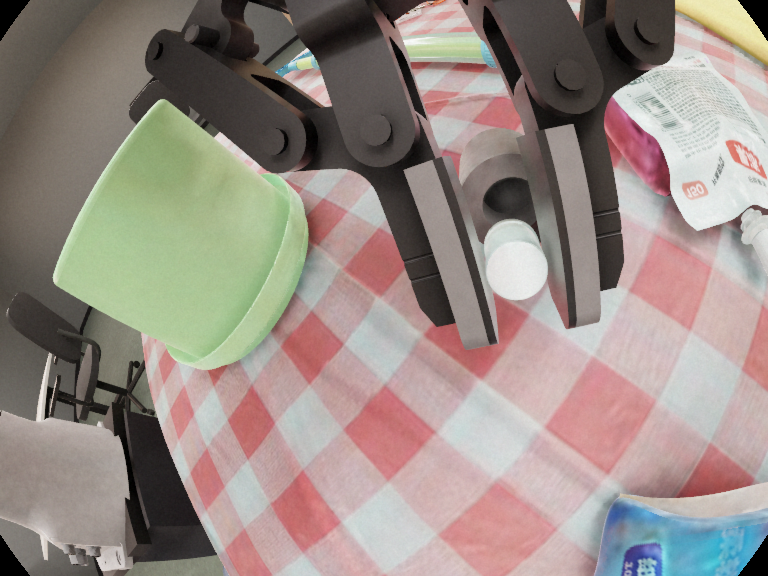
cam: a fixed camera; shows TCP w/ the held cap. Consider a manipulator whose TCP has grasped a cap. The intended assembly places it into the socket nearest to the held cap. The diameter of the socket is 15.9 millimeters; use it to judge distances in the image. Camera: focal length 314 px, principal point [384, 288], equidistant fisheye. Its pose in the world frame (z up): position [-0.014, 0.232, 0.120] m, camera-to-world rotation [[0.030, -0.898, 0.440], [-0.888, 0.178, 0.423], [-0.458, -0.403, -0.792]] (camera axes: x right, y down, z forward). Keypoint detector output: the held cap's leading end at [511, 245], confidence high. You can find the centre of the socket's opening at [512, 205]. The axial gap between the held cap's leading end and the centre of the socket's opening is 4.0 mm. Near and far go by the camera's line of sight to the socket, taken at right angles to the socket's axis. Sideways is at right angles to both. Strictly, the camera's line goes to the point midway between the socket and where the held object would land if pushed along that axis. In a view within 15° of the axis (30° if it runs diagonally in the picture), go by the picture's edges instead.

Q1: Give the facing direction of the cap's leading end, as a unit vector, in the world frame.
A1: [0.76, 0.02, -0.65]
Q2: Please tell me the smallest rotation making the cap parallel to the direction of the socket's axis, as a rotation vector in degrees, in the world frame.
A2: [0, -16, -1]
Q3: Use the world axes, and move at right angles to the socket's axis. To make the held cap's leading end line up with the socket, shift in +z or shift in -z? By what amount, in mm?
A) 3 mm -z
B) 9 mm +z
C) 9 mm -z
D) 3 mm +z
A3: B
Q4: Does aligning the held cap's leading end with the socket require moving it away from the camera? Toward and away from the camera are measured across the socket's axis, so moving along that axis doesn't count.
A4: no
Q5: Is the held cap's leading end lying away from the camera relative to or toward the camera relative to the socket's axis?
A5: away
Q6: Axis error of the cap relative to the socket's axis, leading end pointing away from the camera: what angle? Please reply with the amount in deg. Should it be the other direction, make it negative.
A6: +16
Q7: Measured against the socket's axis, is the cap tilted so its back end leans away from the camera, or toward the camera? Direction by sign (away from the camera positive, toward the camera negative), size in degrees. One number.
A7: -16
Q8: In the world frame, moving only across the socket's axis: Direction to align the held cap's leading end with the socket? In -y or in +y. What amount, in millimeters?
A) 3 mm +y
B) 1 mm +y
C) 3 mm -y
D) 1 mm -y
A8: C
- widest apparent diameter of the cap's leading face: 54 px
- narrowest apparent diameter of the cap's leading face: 53 px
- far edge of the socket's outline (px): [518, 231]
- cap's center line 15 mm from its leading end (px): [515, 265]
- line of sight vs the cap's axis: 17 deg
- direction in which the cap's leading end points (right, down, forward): [0.31, -0.41, 0.86]
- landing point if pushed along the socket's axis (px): [509, 238]
